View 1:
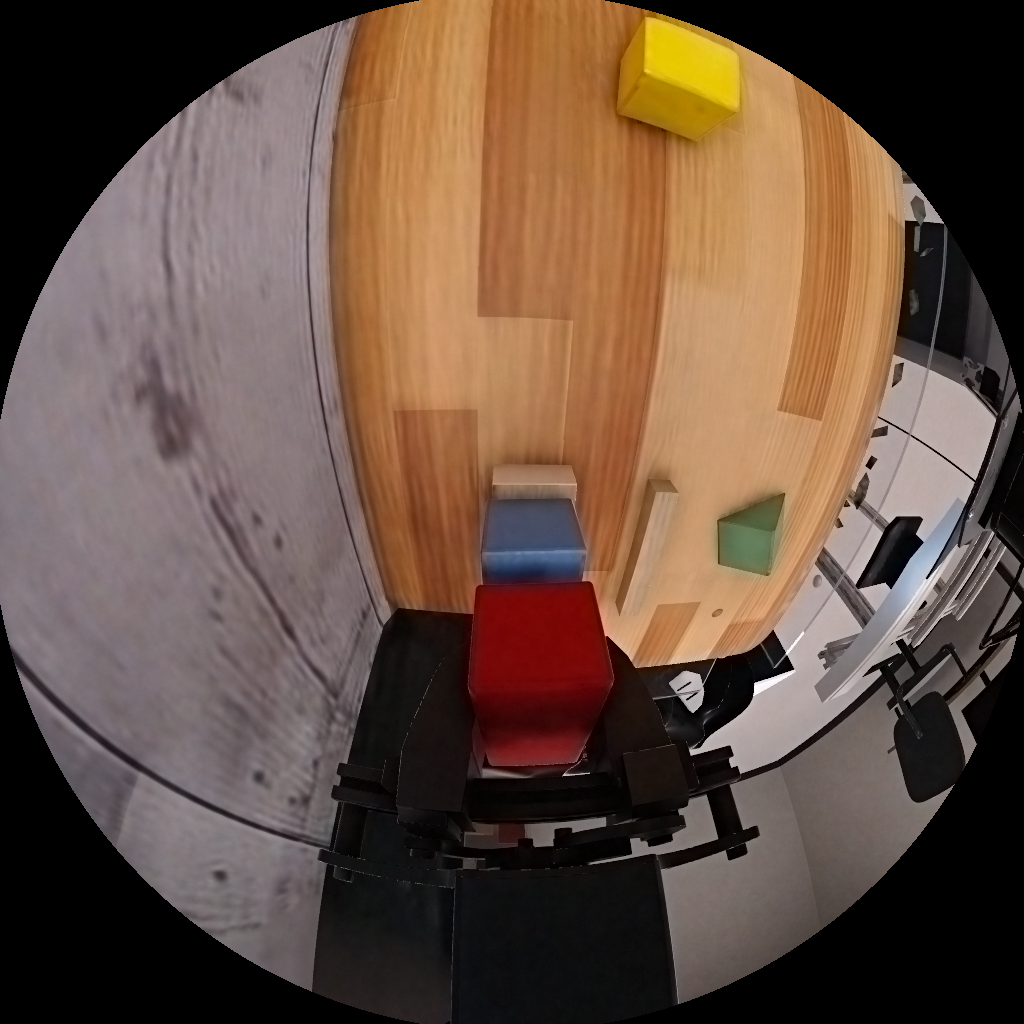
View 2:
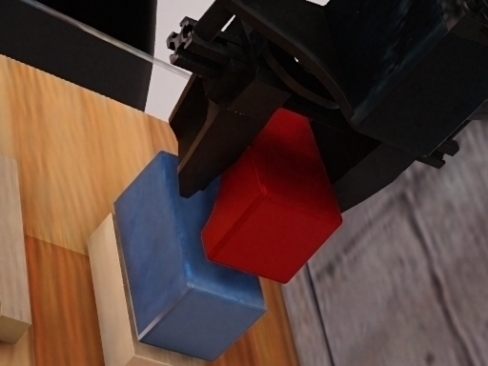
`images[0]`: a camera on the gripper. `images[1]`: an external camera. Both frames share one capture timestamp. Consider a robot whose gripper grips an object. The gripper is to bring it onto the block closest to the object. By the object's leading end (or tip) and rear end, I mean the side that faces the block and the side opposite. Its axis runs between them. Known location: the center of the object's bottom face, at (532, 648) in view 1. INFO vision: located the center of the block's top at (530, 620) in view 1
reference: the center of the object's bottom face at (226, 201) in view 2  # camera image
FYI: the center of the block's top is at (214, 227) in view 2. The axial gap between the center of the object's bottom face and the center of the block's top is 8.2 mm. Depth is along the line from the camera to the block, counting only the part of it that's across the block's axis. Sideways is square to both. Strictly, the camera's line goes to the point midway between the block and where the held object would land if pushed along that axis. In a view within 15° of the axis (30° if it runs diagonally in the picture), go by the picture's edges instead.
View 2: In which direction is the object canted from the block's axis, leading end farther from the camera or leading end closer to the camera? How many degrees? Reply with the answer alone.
0 deg
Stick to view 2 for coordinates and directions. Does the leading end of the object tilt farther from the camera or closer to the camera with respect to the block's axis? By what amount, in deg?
0 deg
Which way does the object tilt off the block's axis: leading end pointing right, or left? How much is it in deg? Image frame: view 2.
right, 1 deg
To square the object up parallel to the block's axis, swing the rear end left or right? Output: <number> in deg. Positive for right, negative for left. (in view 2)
1
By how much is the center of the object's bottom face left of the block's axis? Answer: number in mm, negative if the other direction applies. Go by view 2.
3
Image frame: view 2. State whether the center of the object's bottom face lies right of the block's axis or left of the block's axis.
left
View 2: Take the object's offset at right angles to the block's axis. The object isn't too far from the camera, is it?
Yes, it is.
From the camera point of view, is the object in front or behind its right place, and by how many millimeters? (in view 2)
Behind, 3 mm
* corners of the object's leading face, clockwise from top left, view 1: (475, 581), (593, 578), (569, 690), (490, 692)
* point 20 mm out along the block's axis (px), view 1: (533, 674)
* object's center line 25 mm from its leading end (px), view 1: (536, 721)
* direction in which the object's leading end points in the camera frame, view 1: [-0.01, -0.56, 0.83]
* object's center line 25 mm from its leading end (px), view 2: (273, 147)
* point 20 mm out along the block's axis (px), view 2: (251, 185)
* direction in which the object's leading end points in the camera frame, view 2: [-0.57, 0.66, 0.50]
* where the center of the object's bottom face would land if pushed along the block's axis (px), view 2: (211, 218)
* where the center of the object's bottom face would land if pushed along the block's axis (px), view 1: (531, 628)
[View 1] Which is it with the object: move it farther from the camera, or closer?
Move it closer to the camera, 4 mm.
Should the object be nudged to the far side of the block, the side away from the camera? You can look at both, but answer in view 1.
No
